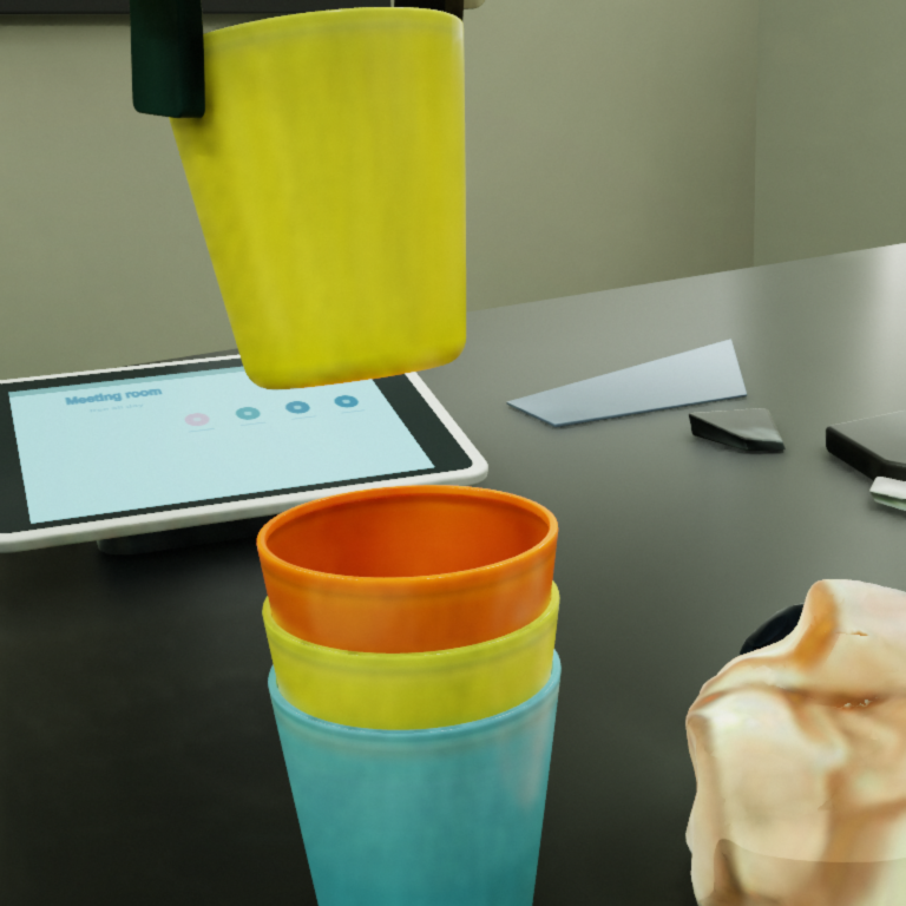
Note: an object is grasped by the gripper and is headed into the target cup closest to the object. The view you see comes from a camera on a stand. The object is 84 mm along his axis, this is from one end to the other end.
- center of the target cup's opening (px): (407, 527)
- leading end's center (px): (359, 376)
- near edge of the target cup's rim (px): (412, 576)
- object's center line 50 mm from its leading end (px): (330, 181)
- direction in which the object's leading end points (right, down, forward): [0.14, 0.98, 0.12]
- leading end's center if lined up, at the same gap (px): (400, 382)
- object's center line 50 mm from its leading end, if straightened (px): (347, 179)
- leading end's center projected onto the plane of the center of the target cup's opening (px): (367, 517)

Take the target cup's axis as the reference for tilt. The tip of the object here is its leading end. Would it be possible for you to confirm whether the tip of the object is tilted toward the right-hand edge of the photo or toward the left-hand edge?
It is tilted toward the right-hand edge.

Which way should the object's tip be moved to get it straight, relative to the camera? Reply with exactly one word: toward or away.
away

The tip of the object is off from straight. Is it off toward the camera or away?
toward

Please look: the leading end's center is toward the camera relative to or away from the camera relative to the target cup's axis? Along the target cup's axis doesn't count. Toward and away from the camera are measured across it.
away

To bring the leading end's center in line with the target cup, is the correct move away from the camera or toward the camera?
toward
